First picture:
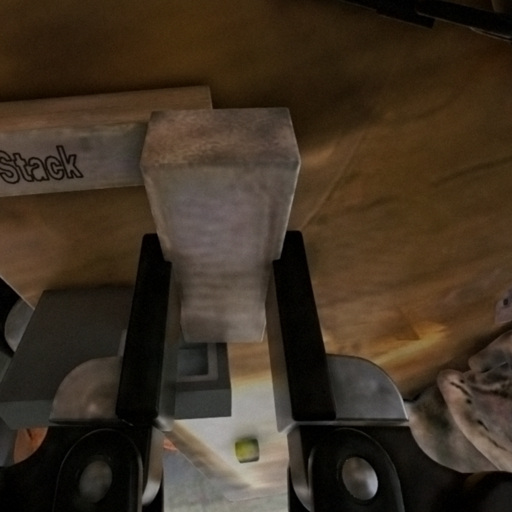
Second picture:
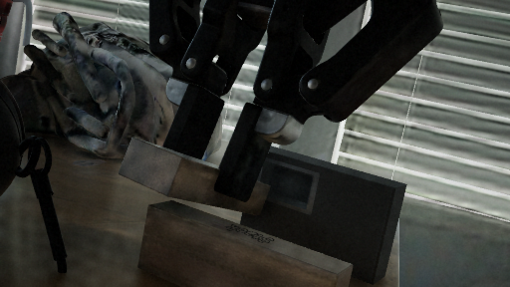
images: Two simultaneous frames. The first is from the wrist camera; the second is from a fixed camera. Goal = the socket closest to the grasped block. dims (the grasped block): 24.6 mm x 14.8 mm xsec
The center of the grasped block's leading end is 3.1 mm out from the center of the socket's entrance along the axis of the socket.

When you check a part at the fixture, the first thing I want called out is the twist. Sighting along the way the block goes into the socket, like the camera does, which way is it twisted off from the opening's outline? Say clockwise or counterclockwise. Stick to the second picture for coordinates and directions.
clockwise

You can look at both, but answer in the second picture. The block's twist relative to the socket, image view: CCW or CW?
CW

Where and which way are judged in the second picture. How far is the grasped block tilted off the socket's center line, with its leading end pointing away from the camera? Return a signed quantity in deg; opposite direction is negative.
7

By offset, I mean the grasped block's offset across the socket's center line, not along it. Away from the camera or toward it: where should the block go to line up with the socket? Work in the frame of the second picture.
Toward it

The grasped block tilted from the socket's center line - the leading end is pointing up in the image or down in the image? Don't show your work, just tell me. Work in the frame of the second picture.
down

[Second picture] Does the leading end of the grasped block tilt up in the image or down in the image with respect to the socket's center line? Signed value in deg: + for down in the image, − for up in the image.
12
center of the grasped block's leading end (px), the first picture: [223, 320]
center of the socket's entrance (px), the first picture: [166, 352]
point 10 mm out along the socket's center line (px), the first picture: [163, 333]
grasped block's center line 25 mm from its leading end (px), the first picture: [222, 283]
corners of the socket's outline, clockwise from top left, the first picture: [129, 333], [206, 328], [208, 374], [122, 379]
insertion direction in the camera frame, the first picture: [0.04, 0.81, 0.59]
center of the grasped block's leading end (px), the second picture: [243, 192]
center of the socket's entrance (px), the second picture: [284, 184]
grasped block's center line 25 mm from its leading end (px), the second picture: [217, 184]
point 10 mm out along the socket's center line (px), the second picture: [274, 186]
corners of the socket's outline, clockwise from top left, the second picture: [264, 160], [313, 175], [306, 209], [257, 193]
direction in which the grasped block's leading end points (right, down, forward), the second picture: [0.43, 0.20, 0.88]
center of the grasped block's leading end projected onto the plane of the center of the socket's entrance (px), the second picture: [247, 191]
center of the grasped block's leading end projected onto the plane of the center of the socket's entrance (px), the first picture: [223, 326]

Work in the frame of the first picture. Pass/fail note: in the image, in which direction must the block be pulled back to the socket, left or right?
Left
